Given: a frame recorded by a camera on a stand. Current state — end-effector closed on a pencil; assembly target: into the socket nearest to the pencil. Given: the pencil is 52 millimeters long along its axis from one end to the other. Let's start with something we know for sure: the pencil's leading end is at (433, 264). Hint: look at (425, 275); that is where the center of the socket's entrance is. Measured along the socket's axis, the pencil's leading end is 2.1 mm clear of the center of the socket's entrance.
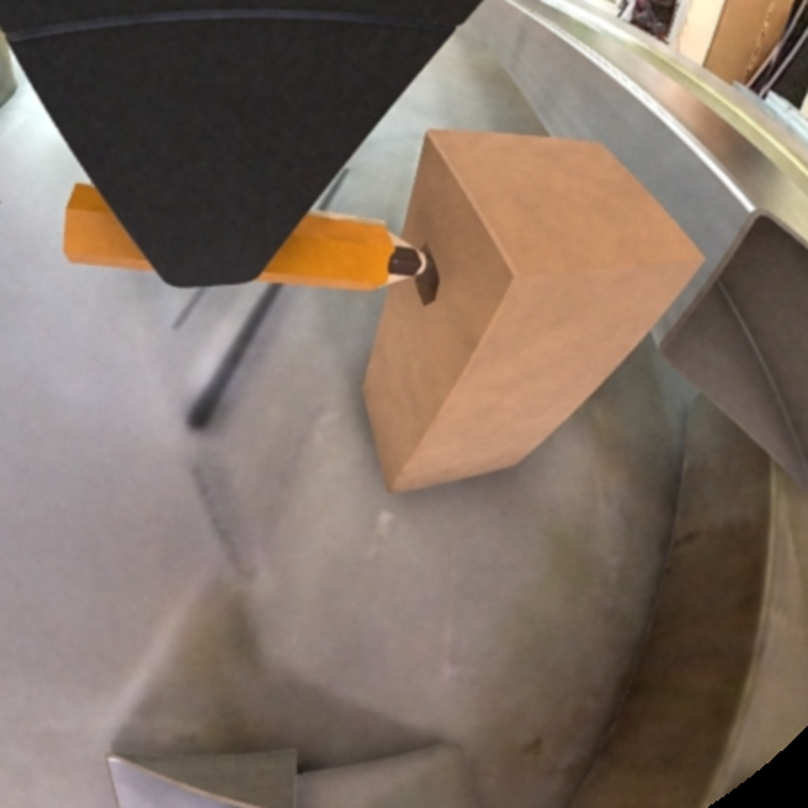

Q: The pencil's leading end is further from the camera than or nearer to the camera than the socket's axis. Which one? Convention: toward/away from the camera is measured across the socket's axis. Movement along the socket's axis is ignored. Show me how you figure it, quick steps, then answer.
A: Leading end at (433, 264), socket at (425, 275)
Gap along the axis ≈ 2.1 mm
Pushed straight in, it lands at (445, 264)
Its miss has a component of 20.6 px nearer to the camera
Scale that way ≈ 2.31 px/mm
Offset = 20.6 / 2.31 = 8.9 mm
Answer: nearer

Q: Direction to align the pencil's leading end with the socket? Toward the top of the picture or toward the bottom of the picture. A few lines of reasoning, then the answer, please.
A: Leading end at (433, 264), socket at (425, 275)
Gap along the axis ≈ 2.1 mm
Pushed straight in, it lands at (445, 264)
Its miss has a component of 10.0 px toward the top of the picture
Scale that way ≈ 5.99 px/mm
Offset = 10.0 / 5.99 = 1.7 mm
Answer: down

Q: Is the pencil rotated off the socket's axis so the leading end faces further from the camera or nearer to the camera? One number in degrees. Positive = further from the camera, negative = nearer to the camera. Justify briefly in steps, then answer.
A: If it were straight, the pencil would be seen about 67° from end-on
It's seen about 55° from end-on
Its back end leans 67 - 55 = 12° nearer to the camera, so its leading end points further from the camera
Answer: 12

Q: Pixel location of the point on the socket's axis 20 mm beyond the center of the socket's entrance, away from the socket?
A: (312, 283)
